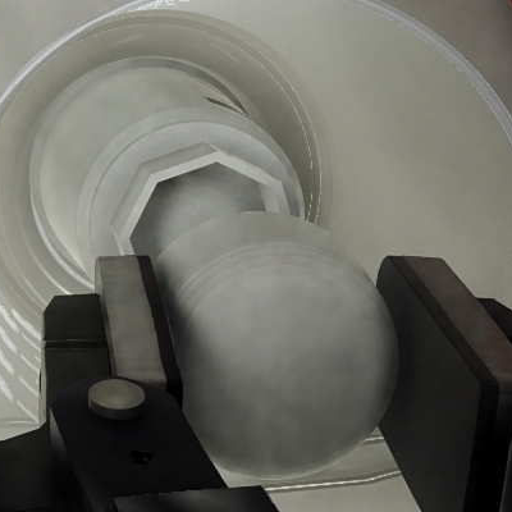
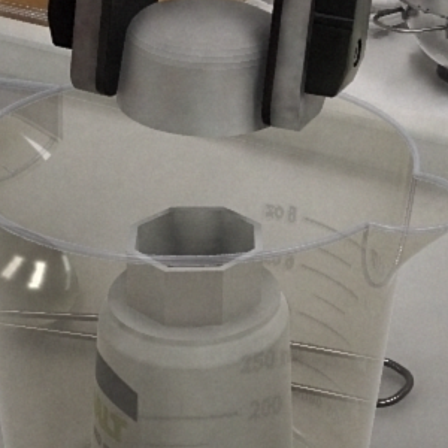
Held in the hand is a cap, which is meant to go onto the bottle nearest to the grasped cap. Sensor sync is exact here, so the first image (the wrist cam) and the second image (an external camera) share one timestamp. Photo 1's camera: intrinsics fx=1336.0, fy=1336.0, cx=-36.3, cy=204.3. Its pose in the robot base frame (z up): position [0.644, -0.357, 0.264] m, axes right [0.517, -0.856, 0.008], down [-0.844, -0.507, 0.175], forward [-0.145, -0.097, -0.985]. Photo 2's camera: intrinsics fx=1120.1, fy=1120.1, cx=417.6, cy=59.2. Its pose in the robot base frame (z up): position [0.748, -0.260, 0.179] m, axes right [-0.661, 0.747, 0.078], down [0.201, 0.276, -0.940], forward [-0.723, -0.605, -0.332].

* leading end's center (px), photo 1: (254, 336)
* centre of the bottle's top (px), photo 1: (209, 242)
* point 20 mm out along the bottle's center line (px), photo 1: (239, 273)
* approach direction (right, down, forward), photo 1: [-0.01, -0.17, 0.98]
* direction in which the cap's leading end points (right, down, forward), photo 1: [0.03, -0.13, 0.99]
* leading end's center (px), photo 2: (205, 97)
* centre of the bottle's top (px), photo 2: (196, 237)
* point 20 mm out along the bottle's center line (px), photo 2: (197, 139)
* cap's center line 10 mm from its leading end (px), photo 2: (207, 48)
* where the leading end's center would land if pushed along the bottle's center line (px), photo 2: (204, 219)
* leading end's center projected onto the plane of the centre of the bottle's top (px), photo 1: (215, 289)
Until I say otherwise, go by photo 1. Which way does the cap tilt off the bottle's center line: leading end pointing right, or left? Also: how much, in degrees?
2 degrees right
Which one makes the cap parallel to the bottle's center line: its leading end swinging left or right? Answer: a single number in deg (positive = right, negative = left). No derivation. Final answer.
-2
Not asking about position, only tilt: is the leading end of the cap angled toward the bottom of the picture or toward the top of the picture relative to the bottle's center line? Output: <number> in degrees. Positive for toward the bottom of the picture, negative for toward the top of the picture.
2
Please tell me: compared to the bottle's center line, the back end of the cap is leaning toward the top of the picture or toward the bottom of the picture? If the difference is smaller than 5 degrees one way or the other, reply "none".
none
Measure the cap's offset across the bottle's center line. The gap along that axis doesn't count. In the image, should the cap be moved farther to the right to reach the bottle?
No
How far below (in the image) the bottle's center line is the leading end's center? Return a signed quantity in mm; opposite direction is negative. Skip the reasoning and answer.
7
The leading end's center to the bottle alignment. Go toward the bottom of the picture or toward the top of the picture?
up
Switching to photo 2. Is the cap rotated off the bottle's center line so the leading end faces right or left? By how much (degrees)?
1 degree left
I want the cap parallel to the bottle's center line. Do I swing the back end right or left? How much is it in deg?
1 degree left
